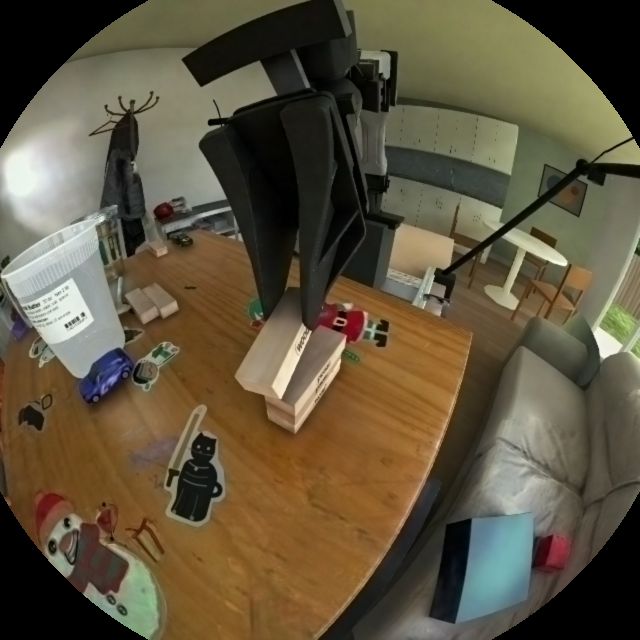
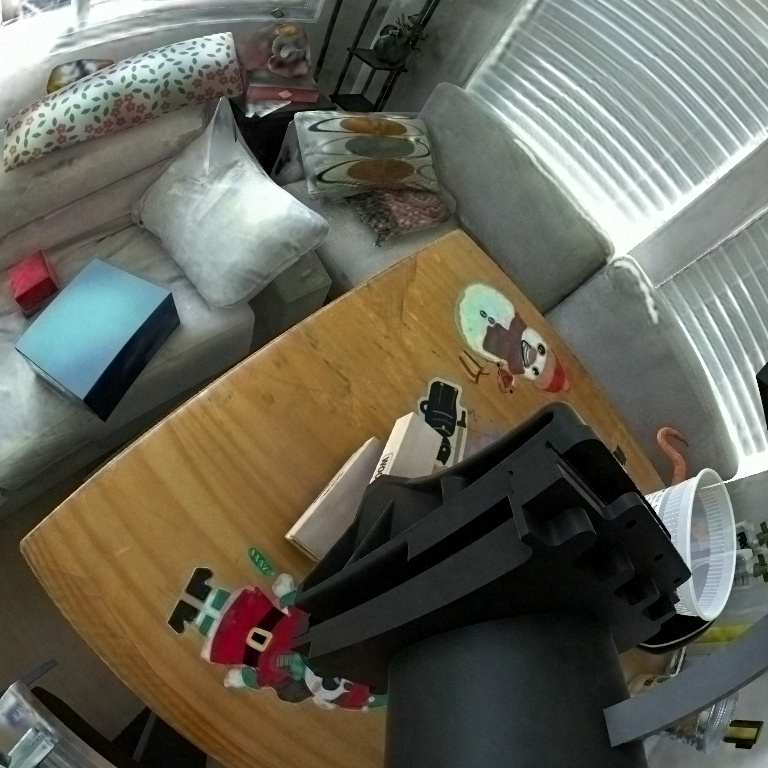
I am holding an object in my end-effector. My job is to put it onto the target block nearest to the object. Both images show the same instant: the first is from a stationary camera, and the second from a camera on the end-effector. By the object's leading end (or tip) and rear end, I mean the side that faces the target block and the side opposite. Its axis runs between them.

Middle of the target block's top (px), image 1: [309, 358]
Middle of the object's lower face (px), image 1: [287, 343]
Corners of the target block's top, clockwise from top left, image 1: [319, 323], [347, 334], [295, 406], [261, 387]
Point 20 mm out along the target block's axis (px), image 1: [310, 337]
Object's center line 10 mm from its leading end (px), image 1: [283, 332]
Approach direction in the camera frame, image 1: [-0.06, 0.78, 0.62]
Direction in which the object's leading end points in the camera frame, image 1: [0.19, 0.70, 0.69]
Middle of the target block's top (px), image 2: [352, 497]
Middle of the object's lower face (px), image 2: [390, 486]
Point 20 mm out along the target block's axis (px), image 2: [363, 494]
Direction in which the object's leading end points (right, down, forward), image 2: [-0.60, 0.38, 0.71]
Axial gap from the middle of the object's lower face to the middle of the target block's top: 20.8 mm
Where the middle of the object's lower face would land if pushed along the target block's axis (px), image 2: [376, 490]
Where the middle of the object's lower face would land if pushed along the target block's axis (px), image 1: [288, 365]

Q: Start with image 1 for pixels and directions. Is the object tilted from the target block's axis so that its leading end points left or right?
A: Right

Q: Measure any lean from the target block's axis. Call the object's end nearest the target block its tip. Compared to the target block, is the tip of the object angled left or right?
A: Right.

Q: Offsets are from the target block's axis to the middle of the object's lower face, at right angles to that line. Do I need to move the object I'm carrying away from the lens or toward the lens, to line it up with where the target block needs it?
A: I need to move it away from the lens.

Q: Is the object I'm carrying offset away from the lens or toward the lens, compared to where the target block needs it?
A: It's offset toward the lens.

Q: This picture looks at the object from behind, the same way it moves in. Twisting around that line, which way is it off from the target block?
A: Counterclockwise.

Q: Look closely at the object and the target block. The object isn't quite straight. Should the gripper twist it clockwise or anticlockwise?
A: clockwise

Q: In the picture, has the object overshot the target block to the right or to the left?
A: It has overshot to the left.

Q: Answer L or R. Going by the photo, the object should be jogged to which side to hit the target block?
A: R

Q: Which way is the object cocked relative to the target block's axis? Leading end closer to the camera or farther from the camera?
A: Farther

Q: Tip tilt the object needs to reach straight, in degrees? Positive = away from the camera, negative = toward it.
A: -5.6°
